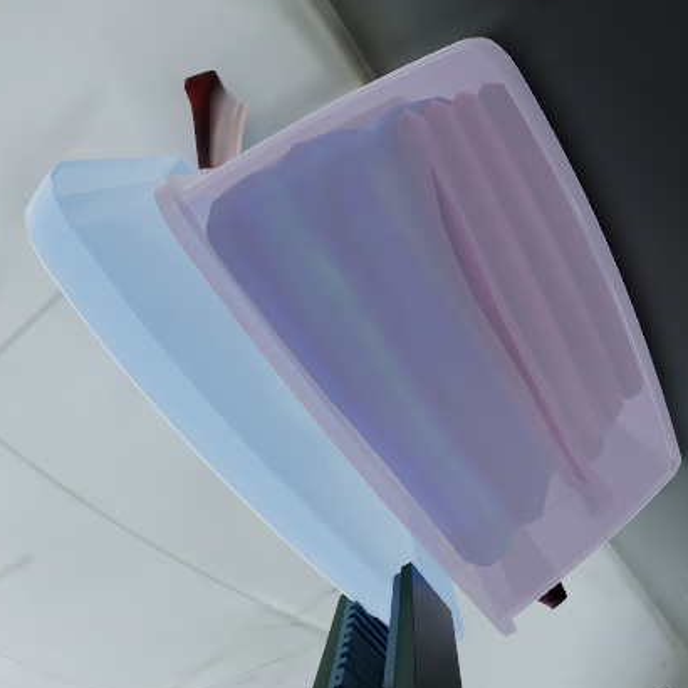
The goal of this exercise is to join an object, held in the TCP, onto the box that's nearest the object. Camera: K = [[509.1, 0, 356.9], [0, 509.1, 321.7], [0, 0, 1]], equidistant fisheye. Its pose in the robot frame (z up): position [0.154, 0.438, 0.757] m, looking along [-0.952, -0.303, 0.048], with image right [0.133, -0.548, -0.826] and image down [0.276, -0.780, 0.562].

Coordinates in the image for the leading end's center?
(302, 375)

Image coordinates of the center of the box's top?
(351, 400)

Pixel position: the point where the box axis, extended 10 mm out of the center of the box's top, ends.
(328, 415)

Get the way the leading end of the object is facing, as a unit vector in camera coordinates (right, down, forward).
[0.82, -0.56, -0.15]

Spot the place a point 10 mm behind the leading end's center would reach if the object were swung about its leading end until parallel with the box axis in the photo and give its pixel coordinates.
(280, 390)

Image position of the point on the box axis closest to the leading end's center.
(330, 414)

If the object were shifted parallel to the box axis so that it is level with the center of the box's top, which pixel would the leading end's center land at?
(324, 361)

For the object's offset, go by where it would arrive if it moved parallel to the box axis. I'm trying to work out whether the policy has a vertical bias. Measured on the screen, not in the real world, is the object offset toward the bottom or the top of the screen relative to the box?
Top

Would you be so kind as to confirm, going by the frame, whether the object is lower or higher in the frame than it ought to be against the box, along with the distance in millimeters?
Higher, 17 mm

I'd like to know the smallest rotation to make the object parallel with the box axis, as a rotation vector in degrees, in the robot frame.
[-2, 6, 0]

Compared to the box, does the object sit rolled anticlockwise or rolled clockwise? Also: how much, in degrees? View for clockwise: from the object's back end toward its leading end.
anticlockwise, 2°

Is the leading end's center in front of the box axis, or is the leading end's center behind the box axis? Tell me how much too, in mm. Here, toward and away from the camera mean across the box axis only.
Can't tell exactly from this view: somewhere between 11 mm in front and 6 mm behind. A closer look or another angle would help.

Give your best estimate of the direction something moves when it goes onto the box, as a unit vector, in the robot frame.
[0.00, 0.00, -1.00]

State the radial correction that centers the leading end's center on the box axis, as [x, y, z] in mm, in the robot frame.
[4.4, -16.7, 0.0]

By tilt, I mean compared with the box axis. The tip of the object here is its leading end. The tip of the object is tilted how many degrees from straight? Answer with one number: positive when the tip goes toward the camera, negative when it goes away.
+6°

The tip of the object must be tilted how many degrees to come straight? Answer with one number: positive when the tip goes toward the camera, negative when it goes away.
-6°
